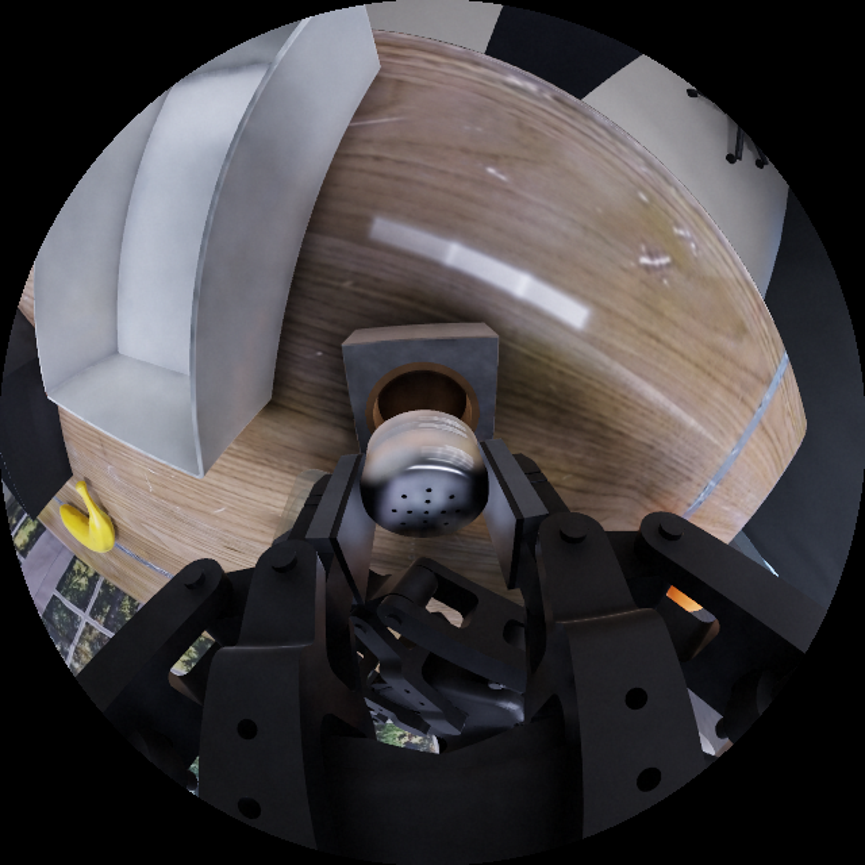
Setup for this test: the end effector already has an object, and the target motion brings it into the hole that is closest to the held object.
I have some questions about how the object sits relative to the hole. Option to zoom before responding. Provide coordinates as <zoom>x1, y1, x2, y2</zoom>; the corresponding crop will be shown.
<zoom>290, 300, 560, 570</zoom>
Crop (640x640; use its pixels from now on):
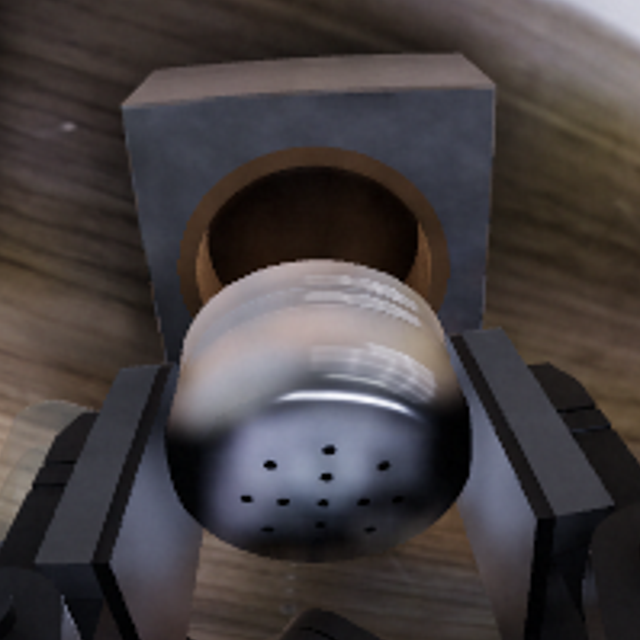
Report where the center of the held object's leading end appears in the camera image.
(315, 370)
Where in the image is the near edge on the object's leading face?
(312, 259)
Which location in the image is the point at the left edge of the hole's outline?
(197, 280)
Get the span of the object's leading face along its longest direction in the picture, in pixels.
265 px
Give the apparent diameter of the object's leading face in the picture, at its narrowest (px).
196 px
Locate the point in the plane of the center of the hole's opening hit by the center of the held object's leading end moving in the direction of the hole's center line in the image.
(312, 286)
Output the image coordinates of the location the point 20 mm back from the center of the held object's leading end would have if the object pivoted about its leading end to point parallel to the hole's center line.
(318, 482)
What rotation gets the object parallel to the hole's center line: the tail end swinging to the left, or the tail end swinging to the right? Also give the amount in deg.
left, 1 deg
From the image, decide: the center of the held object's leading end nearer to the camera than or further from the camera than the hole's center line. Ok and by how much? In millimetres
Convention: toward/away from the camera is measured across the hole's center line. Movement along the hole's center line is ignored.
further, 1.7 mm
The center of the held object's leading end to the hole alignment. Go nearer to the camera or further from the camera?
nearer
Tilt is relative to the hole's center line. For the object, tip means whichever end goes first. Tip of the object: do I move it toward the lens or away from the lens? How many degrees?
Away from the lens, 7°
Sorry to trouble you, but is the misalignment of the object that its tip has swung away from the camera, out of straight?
No
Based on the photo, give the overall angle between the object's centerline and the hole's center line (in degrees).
7 deg
